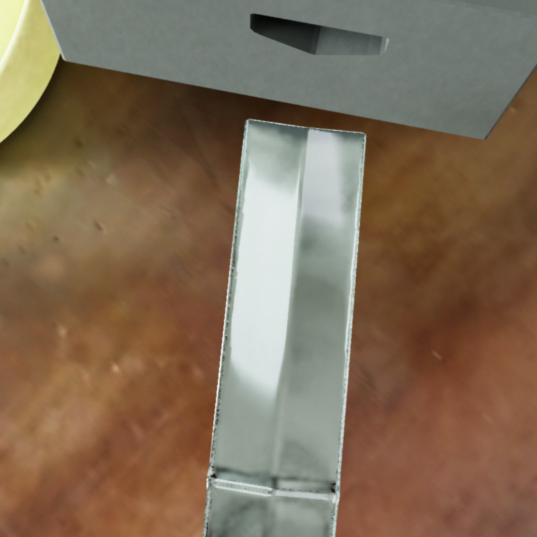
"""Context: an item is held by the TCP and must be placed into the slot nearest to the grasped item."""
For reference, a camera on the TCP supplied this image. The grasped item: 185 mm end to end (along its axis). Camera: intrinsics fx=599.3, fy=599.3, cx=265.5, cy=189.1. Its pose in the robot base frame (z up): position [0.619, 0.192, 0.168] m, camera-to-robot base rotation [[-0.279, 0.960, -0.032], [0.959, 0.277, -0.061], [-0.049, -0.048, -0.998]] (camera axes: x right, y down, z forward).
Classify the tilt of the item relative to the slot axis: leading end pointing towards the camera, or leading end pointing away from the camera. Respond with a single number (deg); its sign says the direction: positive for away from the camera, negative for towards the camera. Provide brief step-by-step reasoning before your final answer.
If it were straight, the item would be seen about 57° from end-on
It's seen about 47° from end-on
Its rear end leans 57 - 47 = 10° towards the camera, so its leading end points away from the camera
So: 10
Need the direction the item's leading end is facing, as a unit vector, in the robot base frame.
[-0.81, -0.16, -0.57]
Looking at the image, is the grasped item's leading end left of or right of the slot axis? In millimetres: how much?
0.8 mm right
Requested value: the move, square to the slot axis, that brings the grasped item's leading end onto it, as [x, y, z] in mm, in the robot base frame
[-1.1, -0.9, 2.5]
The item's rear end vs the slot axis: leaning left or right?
right
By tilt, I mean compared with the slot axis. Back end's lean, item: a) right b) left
a
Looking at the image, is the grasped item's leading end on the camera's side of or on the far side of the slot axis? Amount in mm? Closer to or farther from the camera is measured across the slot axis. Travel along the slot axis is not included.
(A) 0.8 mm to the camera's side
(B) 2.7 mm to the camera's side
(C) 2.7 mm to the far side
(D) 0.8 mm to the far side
C
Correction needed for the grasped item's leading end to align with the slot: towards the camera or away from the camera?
towards
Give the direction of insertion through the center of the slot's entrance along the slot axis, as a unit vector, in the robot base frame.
[-0.90, -0.08, -0.42]
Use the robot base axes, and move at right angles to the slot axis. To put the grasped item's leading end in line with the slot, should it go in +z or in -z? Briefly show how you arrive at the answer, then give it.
Move right ≈ -0.8 mm, along [-0.08, 1.00, -0.02]
Move away from the camera ≈ -2.7 mm, along [0.42, 0.02, -0.91]
z: -0.8 × -0.02 + -2.7 × -0.91 = 2.5 mm
So: +z
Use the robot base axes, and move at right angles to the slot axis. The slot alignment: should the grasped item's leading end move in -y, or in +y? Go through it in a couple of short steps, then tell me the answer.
Move right ≈ -0.8 mm, along [-0.08, 1.00, -0.02]
Move away from the camera ≈ -2.7 mm, along [0.42, 0.02, -0.91]
y: -0.8 × 1.0 + -2.7 × 0.02 = -0.9 mm
So: -y
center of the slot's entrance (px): (316, 40)
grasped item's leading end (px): (305, 127)
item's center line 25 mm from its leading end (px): (292, 271)
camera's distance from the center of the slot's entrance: 9.8 cm
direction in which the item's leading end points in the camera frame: [0.10, -0.79, 0.60]
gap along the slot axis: 14.7 mm
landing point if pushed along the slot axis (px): (319, 52)
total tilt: 11°
